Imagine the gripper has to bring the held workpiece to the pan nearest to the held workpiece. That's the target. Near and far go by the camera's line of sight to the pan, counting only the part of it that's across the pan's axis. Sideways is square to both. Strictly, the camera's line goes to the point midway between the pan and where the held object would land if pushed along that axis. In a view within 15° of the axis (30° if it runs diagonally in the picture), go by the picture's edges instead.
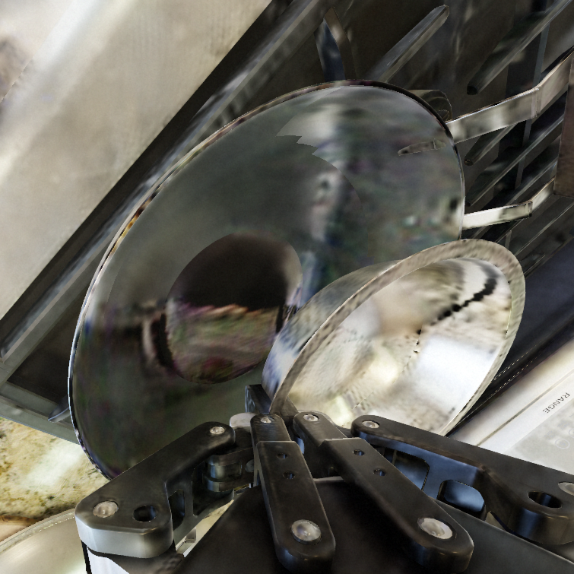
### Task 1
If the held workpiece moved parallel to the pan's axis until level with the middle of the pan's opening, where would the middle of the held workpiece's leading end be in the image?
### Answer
[303, 334]
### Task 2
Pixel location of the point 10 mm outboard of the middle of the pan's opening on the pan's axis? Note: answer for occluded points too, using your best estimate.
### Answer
[295, 371]
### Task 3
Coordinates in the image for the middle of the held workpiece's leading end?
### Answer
[325, 350]
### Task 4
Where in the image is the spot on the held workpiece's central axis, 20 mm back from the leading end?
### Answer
[350, 367]
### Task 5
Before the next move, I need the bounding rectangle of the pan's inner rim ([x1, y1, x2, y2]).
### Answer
[73, 91, 452, 499]
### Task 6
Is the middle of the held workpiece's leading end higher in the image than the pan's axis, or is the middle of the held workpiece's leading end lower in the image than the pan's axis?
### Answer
higher
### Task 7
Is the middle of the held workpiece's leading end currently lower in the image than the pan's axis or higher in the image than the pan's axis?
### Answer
higher
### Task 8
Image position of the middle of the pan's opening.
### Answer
[285, 362]
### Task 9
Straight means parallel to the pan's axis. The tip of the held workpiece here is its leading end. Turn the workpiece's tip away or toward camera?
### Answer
toward
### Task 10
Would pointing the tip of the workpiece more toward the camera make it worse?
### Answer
No
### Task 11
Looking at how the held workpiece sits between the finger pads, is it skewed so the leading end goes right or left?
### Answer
left
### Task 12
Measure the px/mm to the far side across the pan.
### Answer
0.9
